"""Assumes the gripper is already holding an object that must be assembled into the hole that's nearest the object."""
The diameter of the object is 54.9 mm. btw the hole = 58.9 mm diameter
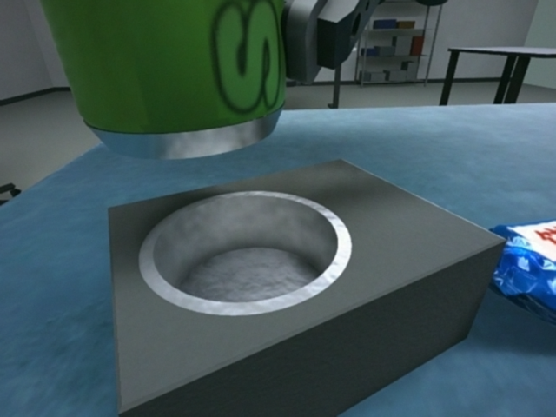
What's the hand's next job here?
Move the object 13 mm right and 10 mm to the near side. Then push it straight in.
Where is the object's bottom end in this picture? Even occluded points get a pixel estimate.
[194, 129]
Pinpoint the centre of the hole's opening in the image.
[247, 235]
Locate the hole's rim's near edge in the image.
[261, 300]
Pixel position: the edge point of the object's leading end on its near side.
[191, 158]
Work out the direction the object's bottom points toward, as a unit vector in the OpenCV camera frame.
[0.04, 0.86, 0.51]
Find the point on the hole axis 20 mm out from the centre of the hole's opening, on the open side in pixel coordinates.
[243, 179]
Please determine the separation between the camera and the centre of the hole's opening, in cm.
10.3 cm
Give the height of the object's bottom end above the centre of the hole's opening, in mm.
34
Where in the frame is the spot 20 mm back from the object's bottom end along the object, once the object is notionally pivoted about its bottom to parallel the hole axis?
[183, 54]
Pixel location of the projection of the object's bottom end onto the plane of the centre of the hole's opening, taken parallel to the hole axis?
[208, 224]
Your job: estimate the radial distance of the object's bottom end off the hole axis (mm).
16
